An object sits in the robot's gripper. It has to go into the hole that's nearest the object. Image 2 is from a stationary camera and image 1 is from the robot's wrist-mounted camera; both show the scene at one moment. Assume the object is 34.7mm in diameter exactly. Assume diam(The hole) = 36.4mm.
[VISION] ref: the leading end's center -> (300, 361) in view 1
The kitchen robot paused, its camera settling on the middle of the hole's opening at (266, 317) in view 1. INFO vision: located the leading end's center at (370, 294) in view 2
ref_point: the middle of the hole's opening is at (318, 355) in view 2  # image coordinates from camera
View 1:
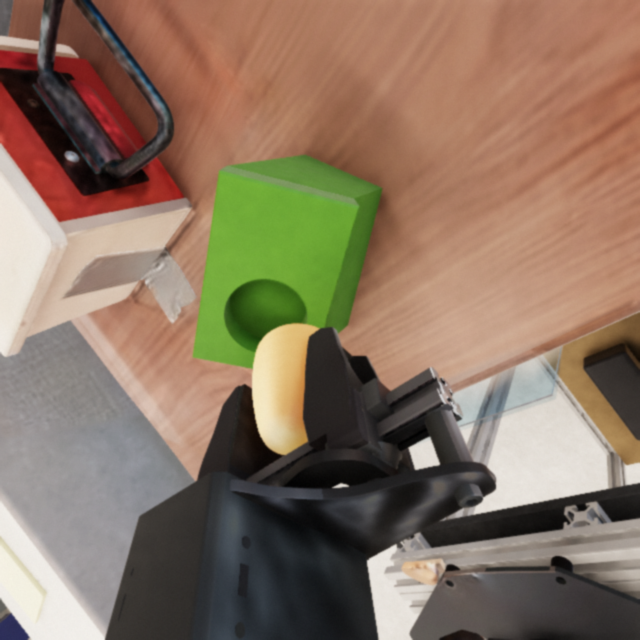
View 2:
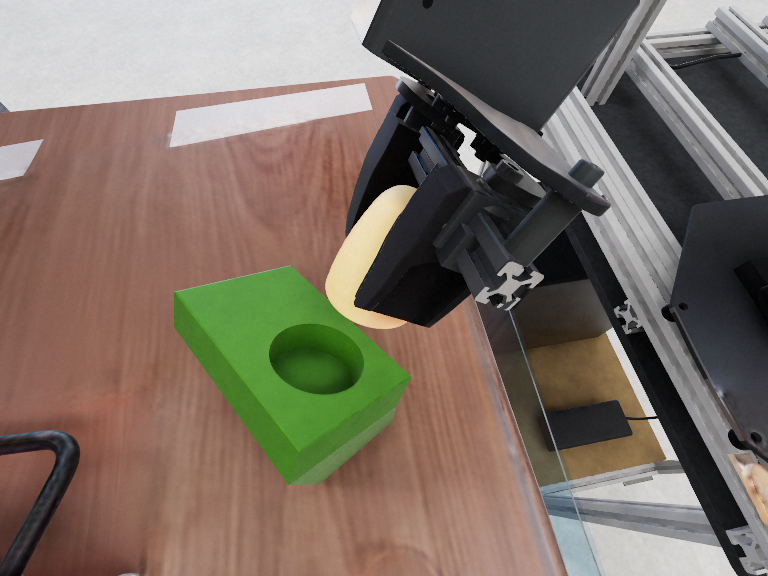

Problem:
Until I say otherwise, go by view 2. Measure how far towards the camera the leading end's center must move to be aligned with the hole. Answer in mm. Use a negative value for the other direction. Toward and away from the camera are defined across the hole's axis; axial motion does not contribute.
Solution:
+11.4

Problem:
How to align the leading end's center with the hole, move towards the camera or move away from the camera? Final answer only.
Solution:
towards

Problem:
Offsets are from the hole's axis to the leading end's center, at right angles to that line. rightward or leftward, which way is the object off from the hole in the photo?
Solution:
rightward

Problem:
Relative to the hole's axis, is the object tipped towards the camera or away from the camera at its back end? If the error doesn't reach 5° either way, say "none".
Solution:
towards

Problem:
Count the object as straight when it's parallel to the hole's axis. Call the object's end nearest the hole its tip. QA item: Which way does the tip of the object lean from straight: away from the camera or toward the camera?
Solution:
The tip leans 7° away from the camera.
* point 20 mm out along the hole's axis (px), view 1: (262, 339)
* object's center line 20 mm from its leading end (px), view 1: (294, 393)
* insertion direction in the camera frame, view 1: [-0.04, -0.43, 0.90]
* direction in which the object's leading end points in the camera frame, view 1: [0.06, -0.48, 0.88]
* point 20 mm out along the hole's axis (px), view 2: (330, 316)
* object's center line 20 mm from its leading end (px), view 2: (387, 253)
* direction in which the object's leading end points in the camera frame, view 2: [-0.30, 0.72, 0.62]
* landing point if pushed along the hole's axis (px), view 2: (352, 345)
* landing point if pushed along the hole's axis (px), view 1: (300, 330)

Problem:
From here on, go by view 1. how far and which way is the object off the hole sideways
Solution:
15.6 mm right

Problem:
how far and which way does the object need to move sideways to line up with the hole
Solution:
15.6 mm left
